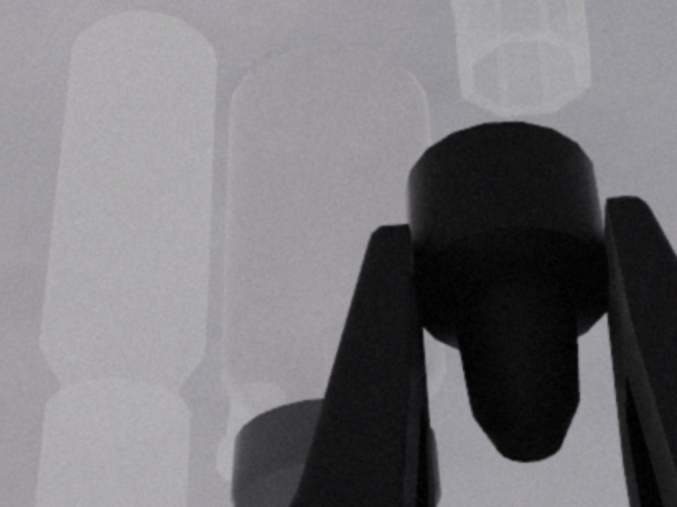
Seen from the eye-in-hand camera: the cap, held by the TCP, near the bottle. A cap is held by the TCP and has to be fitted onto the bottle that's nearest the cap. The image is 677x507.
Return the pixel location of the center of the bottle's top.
(524, 76)
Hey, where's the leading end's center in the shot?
(500, 188)
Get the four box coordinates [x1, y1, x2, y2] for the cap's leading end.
[404, 121, 596, 251]
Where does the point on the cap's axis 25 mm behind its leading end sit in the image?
(521, 402)
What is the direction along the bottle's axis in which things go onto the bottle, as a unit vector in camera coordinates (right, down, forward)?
[-0.04, -0.78, 0.62]
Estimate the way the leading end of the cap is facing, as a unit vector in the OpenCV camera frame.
[-0.02, -0.69, 0.73]
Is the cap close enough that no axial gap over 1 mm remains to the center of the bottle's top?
No
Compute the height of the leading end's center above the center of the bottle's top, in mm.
13.2 mm
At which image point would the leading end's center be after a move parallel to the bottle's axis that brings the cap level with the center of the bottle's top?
(490, 81)
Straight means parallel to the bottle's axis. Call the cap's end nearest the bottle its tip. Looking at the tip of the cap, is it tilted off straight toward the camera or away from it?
Away
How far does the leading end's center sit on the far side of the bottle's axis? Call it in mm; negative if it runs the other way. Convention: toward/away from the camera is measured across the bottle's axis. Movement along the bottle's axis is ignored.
0.4
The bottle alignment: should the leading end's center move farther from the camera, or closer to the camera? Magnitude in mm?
Closer, 0.4 mm
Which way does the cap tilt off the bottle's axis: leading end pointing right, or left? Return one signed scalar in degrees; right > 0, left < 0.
0
